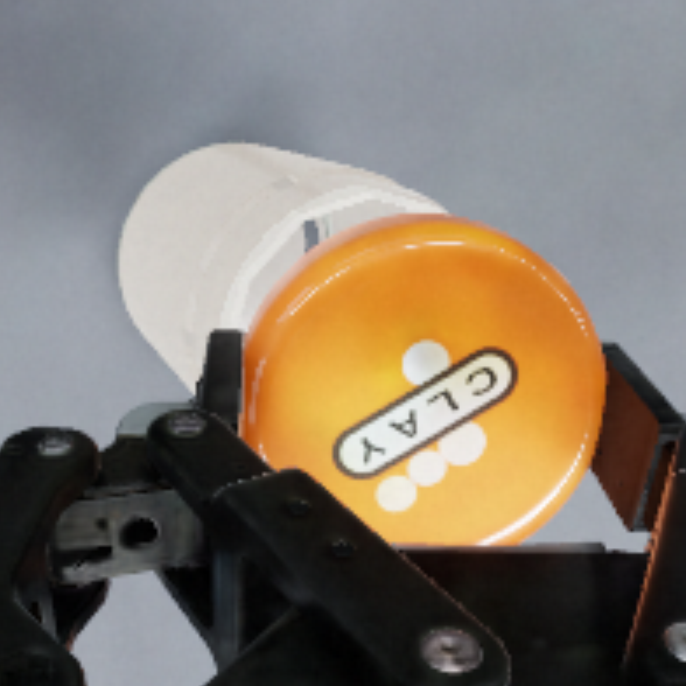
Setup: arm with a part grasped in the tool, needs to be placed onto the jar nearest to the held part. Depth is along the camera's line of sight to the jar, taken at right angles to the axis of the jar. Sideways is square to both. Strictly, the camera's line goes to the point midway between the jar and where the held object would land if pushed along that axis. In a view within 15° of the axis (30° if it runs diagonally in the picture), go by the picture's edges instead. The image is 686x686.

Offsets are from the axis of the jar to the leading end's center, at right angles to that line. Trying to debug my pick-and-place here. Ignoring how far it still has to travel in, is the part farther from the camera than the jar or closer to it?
Farther
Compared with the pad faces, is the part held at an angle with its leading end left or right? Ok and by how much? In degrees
0.5° left
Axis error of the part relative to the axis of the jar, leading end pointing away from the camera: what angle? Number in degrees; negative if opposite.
19.3
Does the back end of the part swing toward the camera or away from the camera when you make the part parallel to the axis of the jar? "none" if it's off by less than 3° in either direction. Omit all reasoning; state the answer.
away
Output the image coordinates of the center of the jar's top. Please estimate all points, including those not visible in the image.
(365, 340)
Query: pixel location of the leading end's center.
(417, 392)
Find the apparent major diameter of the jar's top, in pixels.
296
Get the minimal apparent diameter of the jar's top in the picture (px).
245
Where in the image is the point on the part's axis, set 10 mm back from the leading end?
(426, 411)
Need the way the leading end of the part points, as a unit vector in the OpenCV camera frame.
[0.04, -0.36, 0.93]
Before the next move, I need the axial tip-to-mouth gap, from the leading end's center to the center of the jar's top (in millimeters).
19
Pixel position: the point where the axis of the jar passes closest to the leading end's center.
(411, 369)
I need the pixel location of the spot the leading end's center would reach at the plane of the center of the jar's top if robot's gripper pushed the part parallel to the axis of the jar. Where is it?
(371, 361)
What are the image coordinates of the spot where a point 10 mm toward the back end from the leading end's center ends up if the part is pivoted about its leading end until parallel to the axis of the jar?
(445, 410)
